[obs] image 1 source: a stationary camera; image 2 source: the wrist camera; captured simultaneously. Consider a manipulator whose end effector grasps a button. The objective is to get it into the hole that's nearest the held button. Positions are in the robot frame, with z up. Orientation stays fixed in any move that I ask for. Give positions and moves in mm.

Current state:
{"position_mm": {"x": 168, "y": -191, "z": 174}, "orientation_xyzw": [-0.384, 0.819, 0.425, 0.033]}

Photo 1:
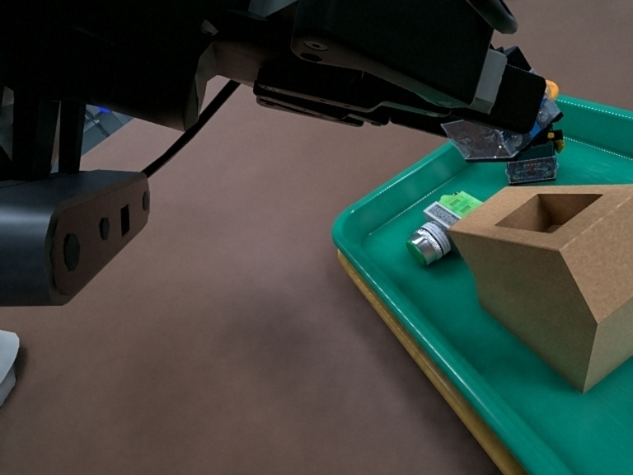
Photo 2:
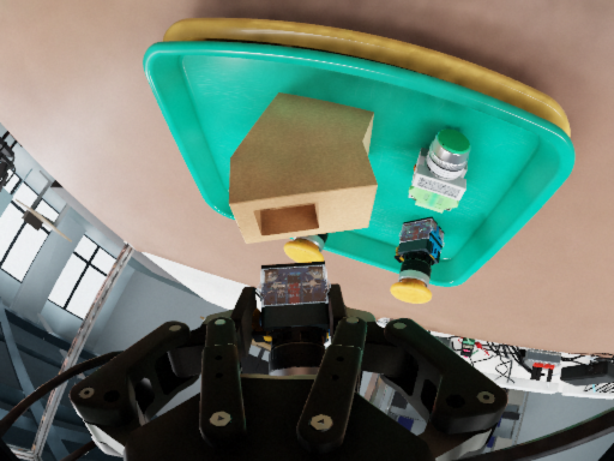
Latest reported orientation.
[-0.384, 0.819, 0.425, 0.033]

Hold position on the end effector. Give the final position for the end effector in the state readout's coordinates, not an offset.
{"x": 168, "y": -191, "z": 174}
